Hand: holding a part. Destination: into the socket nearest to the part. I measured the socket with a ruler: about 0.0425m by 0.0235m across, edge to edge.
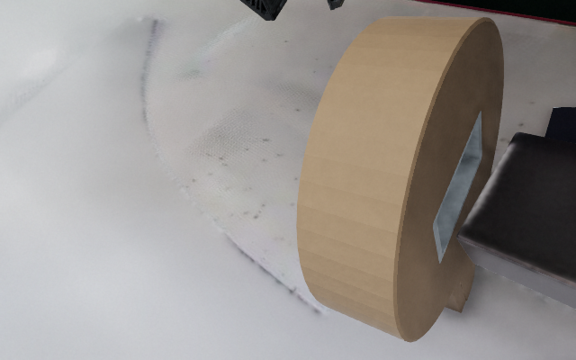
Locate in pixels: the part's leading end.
[492, 198]
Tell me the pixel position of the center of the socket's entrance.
[460, 187]
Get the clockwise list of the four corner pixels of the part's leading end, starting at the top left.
[515, 129], [526, 164], [471, 263], [453, 237]
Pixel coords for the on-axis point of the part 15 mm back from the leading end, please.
[540, 213]
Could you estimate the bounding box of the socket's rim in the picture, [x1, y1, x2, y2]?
[436, 119, 479, 254]
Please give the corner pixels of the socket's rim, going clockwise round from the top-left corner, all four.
[478, 119], [479, 161], [442, 254], [436, 219]
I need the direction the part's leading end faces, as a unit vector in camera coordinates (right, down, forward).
[-0.64, -0.29, 0.71]
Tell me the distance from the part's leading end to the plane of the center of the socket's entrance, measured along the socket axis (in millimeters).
11.0 mm
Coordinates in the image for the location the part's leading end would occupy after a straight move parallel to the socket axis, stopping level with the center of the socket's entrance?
[459, 190]
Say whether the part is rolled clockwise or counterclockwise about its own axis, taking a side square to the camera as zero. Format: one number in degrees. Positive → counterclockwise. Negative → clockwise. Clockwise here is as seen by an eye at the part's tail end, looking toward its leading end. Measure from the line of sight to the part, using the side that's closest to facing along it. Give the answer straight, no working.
-22
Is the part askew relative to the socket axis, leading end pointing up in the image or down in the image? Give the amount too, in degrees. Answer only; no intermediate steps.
Up, 6°
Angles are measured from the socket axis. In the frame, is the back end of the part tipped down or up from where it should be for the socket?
down
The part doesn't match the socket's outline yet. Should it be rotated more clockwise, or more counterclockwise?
It should be rotated more clockwise.
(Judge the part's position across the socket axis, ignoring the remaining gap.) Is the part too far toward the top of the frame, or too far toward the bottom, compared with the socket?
Too far toward the bottom
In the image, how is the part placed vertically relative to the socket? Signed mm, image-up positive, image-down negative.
-1.4 mm
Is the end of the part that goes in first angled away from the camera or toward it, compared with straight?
away
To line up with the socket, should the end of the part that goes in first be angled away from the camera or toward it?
toward
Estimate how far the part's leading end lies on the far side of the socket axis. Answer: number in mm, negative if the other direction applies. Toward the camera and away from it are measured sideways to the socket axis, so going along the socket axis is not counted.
-0.8
